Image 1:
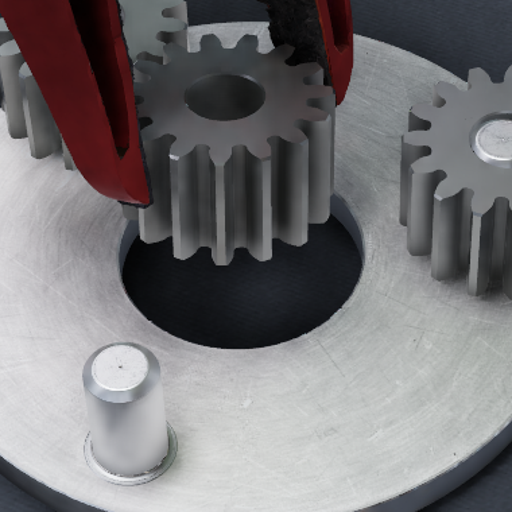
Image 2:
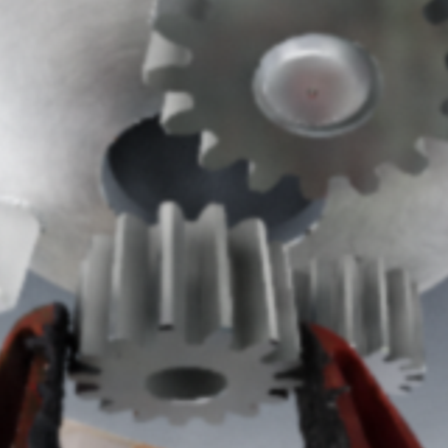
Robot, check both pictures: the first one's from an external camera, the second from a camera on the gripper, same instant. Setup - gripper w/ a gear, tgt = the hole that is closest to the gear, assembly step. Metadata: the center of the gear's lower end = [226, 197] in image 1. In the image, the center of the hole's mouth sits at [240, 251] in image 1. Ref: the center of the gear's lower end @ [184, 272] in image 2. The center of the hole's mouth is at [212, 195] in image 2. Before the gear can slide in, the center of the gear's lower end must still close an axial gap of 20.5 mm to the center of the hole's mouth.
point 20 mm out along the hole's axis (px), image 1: [236, 186]
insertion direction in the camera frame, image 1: [0.06, 0.65, 0.76]
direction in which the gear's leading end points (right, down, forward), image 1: [0.03, 0.76, 0.65]
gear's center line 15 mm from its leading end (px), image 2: [185, 337]
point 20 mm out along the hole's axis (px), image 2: [203, 270]
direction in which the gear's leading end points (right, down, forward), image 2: [0.05, -0.82, 0.57]
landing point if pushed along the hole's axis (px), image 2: [195, 195]
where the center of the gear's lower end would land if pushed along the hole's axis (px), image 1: [231, 263]
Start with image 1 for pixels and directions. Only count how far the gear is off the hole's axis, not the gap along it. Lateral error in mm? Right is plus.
-2.1 mm
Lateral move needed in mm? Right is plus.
2.1 mm
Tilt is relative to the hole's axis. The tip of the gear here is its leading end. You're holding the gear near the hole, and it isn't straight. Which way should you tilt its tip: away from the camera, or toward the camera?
away
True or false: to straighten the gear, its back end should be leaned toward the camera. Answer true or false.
true
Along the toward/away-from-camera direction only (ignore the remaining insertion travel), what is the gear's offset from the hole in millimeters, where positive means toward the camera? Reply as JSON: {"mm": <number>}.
{"mm": 3.2}
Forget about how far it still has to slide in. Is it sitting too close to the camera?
Yes
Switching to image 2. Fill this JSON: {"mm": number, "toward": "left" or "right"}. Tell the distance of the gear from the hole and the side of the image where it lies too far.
{"mm": 3.7, "toward": "left"}
